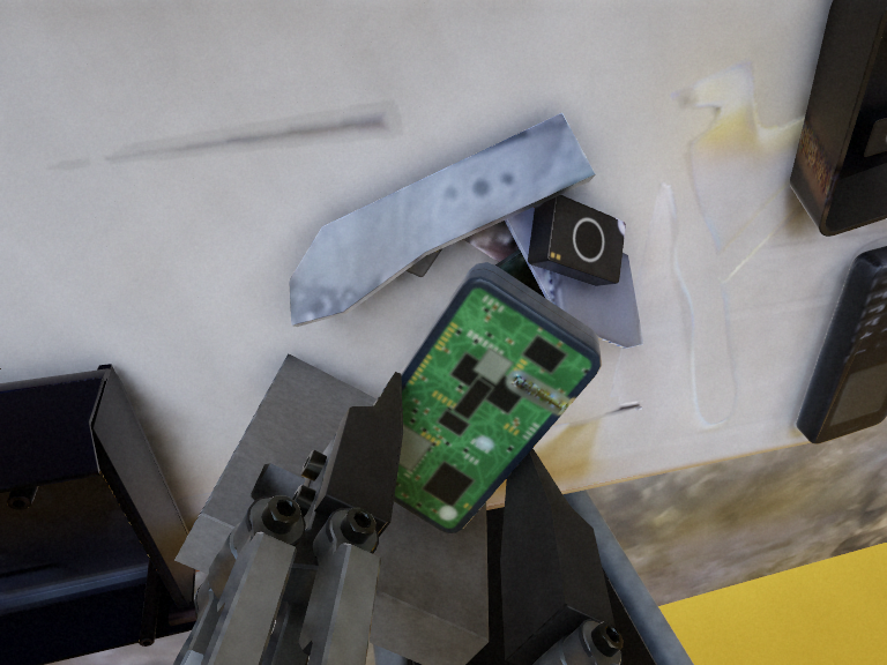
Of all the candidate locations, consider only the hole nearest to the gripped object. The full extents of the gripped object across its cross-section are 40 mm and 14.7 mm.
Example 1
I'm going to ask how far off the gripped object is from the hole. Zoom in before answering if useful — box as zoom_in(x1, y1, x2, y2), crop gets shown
zoom_in(160, 125, 700, 665)
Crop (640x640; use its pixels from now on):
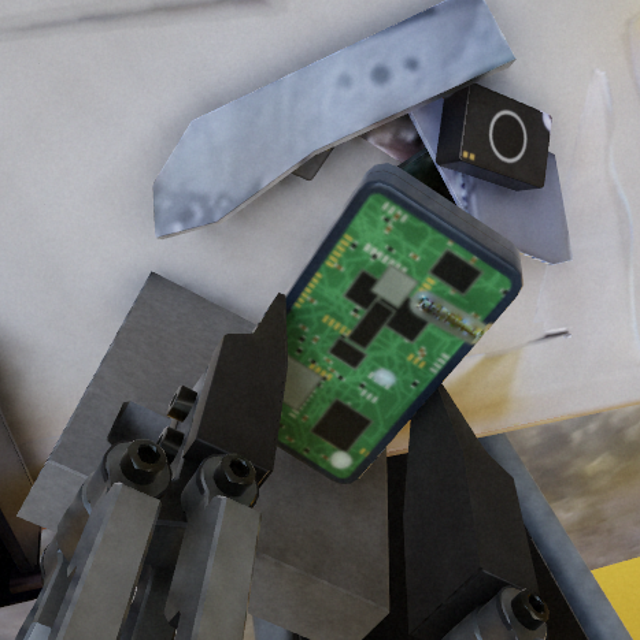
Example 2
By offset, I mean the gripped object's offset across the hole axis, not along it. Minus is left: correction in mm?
-17 mm
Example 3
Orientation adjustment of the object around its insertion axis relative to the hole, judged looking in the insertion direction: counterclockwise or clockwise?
counterclockwise
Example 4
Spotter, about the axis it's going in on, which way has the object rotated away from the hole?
Clockwise
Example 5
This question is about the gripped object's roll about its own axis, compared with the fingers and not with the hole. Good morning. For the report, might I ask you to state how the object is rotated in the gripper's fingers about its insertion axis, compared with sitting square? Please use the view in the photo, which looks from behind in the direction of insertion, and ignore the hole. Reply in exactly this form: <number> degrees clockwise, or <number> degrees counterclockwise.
10 degrees clockwise
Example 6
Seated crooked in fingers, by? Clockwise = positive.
+10°
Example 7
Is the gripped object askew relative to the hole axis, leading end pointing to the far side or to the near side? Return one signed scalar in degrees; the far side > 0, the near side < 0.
0
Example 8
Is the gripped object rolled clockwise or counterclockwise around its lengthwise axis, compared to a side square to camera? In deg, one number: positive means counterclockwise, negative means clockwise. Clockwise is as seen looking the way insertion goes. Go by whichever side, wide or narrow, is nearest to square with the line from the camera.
10
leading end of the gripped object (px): (286, 432)
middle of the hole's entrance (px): (189, 453)
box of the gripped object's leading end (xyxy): [215, 377, 352, 490]
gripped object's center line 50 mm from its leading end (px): (396, 289)
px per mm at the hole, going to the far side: 2.9
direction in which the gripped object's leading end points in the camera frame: [-0.52, 0.75, 0.42]
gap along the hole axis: 20 mm
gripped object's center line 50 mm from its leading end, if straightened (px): (396, 289)
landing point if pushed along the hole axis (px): (250, 479)
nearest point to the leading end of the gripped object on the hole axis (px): (223, 403)
